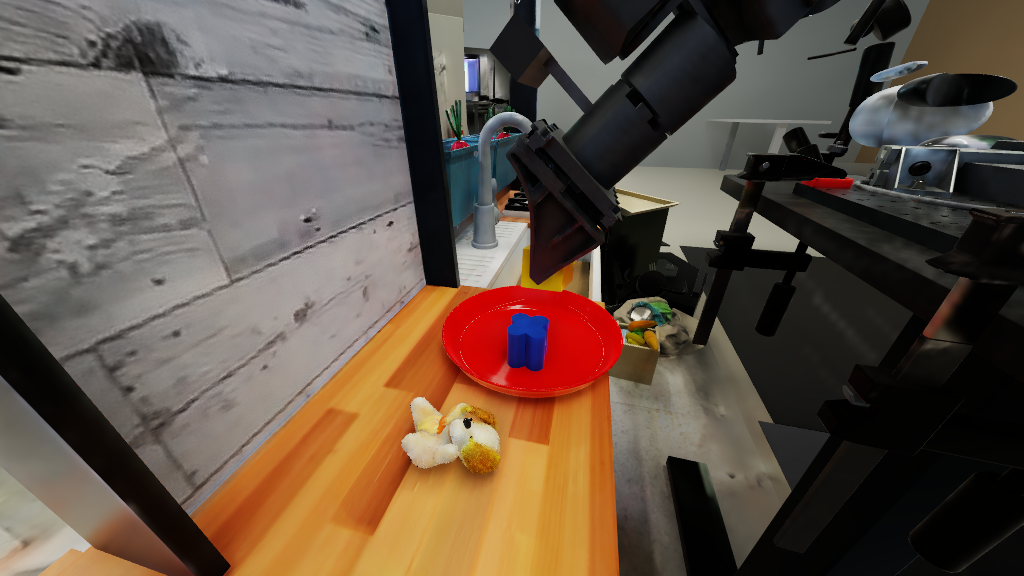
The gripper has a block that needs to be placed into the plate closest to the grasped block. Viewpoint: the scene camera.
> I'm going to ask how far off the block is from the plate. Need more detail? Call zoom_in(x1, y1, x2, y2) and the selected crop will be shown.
zoom_in(320, 150, 700, 530)
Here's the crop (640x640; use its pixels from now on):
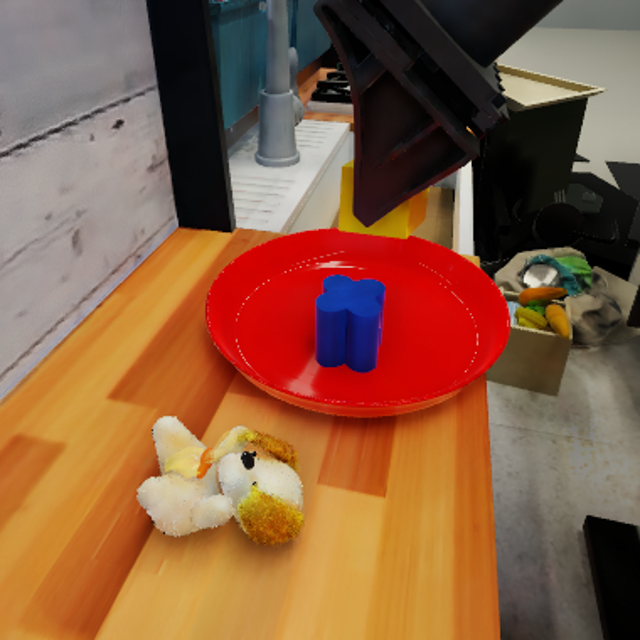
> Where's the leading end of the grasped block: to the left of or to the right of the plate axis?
Right
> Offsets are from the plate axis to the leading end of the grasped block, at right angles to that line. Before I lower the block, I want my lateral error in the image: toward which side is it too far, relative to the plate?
The right.
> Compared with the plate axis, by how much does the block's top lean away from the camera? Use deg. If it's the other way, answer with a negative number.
-1
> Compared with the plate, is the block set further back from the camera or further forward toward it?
Further back
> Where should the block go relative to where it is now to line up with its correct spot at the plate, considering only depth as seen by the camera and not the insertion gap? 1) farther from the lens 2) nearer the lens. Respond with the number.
2
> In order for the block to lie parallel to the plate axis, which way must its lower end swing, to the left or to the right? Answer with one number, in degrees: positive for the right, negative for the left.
1
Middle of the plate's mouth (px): (356, 295)
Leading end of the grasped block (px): (382, 225)
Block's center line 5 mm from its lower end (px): (383, 217)
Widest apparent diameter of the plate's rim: 297 px
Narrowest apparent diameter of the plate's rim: 172 px
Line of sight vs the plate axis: 56°
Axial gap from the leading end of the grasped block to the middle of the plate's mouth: 44.3 mm
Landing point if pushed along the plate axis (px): (378, 288)
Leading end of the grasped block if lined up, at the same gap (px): (359, 231)
